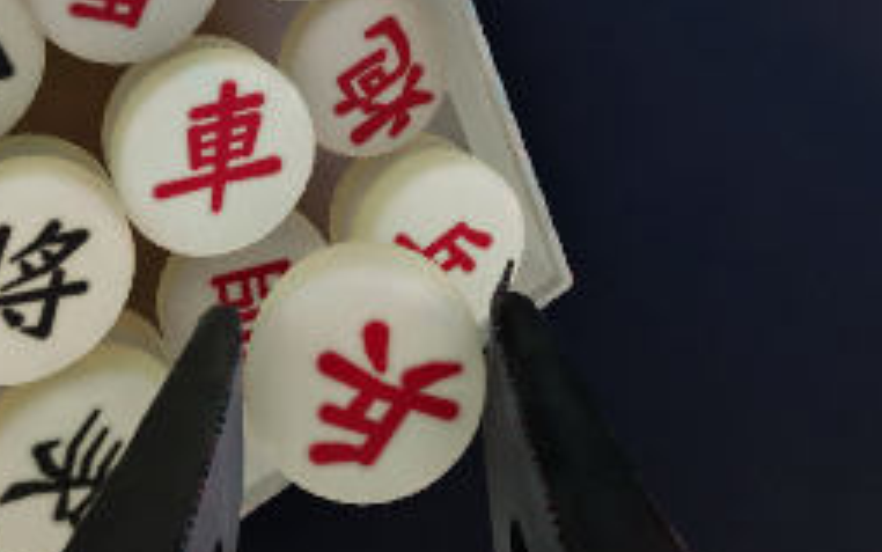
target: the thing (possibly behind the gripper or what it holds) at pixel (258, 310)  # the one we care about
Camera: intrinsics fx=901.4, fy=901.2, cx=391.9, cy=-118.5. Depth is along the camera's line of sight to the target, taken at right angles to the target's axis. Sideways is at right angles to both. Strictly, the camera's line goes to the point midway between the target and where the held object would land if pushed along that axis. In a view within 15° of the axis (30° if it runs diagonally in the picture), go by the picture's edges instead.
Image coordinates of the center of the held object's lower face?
(365, 345)
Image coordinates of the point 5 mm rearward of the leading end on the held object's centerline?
(364, 370)
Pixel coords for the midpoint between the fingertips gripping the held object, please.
(367, 337)
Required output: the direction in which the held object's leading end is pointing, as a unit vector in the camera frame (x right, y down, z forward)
[-0.02, -0.04, 1.00]
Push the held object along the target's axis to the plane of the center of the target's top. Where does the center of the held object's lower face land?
(291, 237)
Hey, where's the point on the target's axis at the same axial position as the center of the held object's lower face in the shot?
(324, 438)
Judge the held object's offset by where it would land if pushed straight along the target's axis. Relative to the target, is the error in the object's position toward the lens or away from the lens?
Toward the lens
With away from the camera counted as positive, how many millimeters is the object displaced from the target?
-6.5 mm
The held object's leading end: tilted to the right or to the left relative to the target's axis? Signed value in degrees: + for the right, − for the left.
19
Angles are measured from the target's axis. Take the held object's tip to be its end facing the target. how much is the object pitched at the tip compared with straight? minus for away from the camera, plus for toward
-13°
